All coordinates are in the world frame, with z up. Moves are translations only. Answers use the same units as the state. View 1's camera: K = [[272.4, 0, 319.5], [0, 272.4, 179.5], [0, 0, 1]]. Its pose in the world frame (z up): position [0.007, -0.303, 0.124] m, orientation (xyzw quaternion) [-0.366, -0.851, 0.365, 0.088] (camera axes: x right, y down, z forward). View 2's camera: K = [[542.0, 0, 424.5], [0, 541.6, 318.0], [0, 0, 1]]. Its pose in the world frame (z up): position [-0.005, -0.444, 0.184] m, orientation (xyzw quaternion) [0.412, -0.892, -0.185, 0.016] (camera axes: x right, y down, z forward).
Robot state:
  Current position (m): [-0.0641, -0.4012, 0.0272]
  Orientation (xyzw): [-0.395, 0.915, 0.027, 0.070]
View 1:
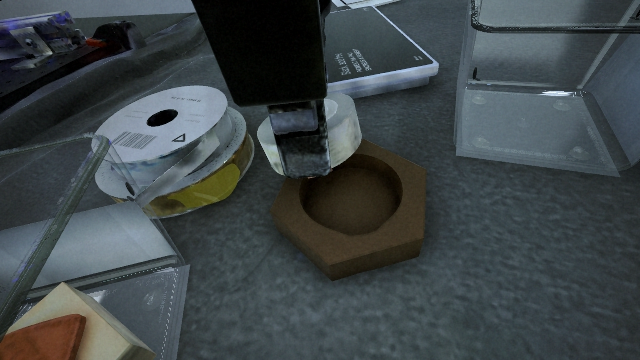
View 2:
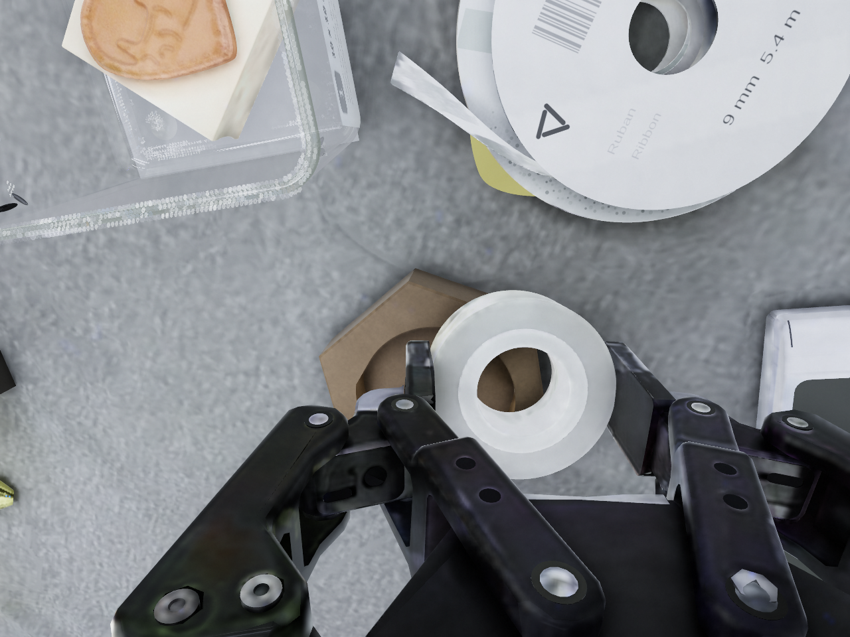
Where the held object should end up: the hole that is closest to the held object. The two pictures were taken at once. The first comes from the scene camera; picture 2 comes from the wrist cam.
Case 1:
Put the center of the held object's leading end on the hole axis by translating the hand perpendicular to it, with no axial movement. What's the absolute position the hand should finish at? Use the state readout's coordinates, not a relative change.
[-0.0601, -0.3723, 0.0272]

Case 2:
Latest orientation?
[-0.395, 0.915, 0.027, 0.070]

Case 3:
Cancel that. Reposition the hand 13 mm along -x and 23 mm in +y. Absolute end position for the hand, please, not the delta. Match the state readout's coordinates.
[-0.0771, -0.3782, 0.0272]
